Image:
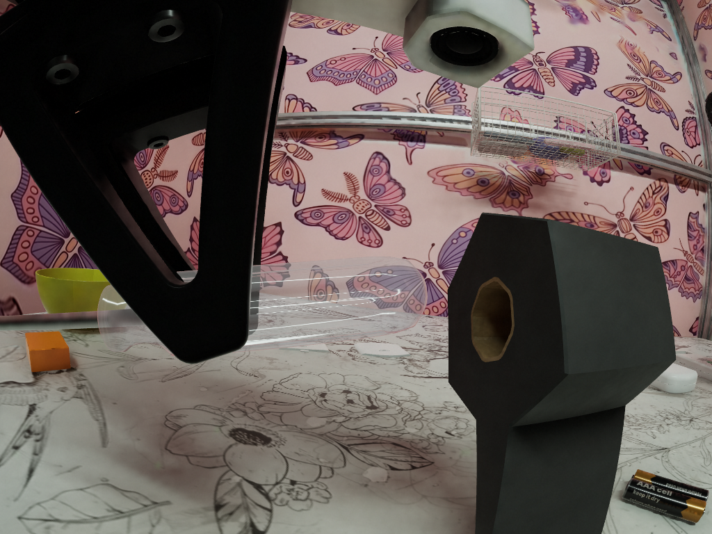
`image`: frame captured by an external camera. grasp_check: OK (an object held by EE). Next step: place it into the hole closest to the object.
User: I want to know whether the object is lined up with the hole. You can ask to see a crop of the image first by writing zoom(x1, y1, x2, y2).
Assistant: zoom(190, 100, 580, 490)
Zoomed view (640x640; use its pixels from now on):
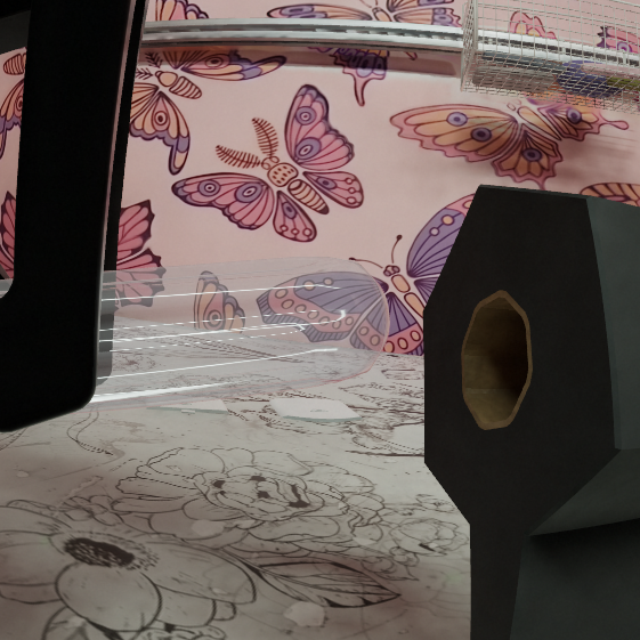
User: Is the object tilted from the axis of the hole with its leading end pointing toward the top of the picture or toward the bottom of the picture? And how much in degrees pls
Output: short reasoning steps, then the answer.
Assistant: Leading end at (380, 314)
30 mm back along its center line: (174, 336)
If it were straight, that would be at (173, 295)
The difference has a component of 40.8 px toward the bottom of the picture
At about 7.33 px/mm, that's 40.8 / 7.33 = 5.6 mm
Its tail end leans asin(5.6 / 30) = 11° that way, so its leading end points toward the top of the picture
Final answer: Up, 11°
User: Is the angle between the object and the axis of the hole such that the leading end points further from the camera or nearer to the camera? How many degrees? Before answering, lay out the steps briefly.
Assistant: If it were straight, the object would be seen about 71° from end-on
It's seen about 65° from end-on
Its tail end leans 71 - 65 = 6° nearer to the camera, so its leading end points further from the camera
Final answer: Further, 6°
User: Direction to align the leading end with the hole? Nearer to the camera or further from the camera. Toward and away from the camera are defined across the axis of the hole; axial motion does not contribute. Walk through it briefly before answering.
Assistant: Leading end at (380, 314), hole at (493, 360)
Gap along the axis ≈ 18.5 mm
Pushed straight in, it lands at (488, 322)
Its miss has a component of 7.3 px further from the camera
Scale that way ≈ 3.21 px/mm
Offset = 7.3 / 3.21 = 2.3 mm
Final answer: Nearer
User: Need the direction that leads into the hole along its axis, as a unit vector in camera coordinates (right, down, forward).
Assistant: [0.99, 0.10, 0.14]
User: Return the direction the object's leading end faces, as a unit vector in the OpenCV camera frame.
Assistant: [0.97, -0.08, 0.24]
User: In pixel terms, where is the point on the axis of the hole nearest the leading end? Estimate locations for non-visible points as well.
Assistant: (382, 354)
